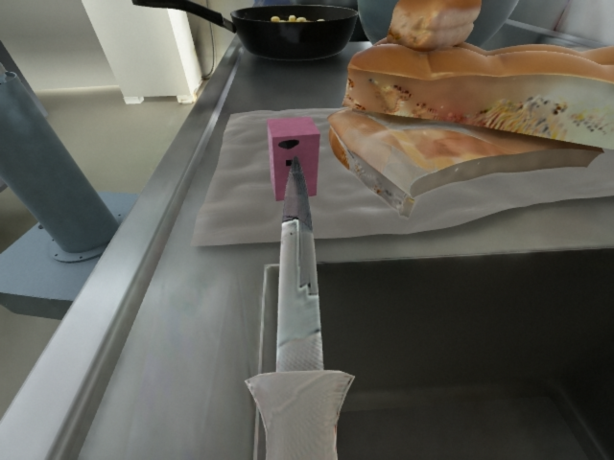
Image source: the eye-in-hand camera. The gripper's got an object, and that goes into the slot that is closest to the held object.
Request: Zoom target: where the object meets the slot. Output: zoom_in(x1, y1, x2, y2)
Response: zoom_in(250, 110, 350, 210)
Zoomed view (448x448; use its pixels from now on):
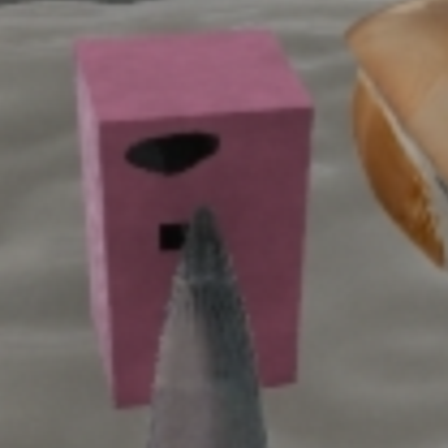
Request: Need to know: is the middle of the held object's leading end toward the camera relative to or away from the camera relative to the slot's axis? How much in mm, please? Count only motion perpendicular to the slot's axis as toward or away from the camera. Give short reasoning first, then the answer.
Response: Leading end at [203, 209], slot at [173, 154]
Gap along the axis ≈ 18.5 mm
Pushed straight in, it lands at [182, 154]
Its miss has a component of 3.2 px away from the camera
Scale that way ≈ 5.49 px/mm
Offset = 3.2 / 5.49 = 0.6 mm
So: away, 0.6 mm
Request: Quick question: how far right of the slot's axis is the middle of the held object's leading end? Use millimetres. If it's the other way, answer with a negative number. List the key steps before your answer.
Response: Leading end at [203, 209], slot at [173, 154]
Gap along the axis ≈ 18.5 mm
Pushed straight in, it lands at [182, 154]
Its miss has a component of 8.8 px right
Scale that way ≈ 5.97 px/mm
Offset = 8.8 / 5.97 = 1.5 mm
So: 1.5
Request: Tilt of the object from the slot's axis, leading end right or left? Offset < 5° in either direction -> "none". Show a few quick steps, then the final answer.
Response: Leading end at [203, 209]
30 mm back along its center line: [206, 337]
If it were straight, that would be at [245, 314]
The difference has a component of 44.6 px left
At about 7.07 px/mm, that's 44.6 / 7.07 = 6.3 mm
Its back end leans asin(6.3 / 30) = 12° that way, so its leading end points right
So: right
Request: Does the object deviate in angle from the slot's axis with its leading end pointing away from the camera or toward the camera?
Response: toward
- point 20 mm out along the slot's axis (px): [195, 214]
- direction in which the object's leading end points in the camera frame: [-0.04, -0.78, 0.63]
